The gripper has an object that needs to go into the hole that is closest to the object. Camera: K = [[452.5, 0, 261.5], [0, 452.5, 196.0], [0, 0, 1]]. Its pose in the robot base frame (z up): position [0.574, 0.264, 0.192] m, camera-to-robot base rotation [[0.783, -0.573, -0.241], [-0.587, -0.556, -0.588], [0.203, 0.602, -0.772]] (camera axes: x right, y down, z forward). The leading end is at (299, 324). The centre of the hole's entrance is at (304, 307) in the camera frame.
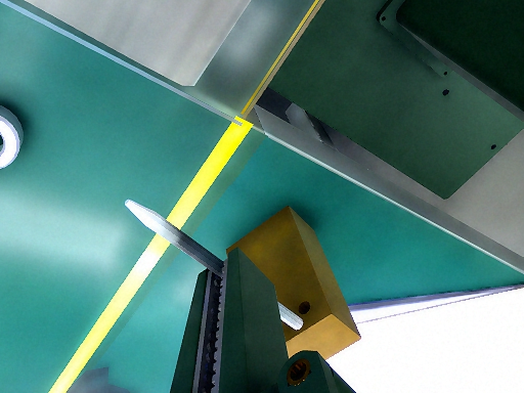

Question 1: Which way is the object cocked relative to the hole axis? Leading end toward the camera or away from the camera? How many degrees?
1° away
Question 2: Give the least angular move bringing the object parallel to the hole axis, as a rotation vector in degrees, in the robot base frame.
[-1, 0, 0]
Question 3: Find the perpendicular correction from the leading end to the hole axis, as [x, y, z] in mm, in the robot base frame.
[4.7, 0.0, -7.0]
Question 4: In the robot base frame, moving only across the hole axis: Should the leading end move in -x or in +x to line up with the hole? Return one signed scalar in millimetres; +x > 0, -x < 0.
4.7
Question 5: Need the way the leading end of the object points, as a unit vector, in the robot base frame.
[-0.01, -1.00, -0.02]
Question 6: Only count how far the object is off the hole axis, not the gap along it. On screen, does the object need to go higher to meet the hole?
Yes
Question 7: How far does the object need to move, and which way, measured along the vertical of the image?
7.4 mm toward the top
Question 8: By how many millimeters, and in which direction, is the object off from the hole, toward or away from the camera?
3.9 mm toward the camera
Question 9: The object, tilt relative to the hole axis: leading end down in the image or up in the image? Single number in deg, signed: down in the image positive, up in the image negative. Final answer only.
0
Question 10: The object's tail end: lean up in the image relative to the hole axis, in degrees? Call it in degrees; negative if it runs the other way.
0
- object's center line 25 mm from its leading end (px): (267, 302)
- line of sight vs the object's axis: 39°
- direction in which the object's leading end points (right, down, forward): [0.58, 0.55, 0.61]
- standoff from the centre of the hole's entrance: 0.8 mm
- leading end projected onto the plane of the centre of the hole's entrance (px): (300, 325)
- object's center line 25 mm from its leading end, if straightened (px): (266, 301)
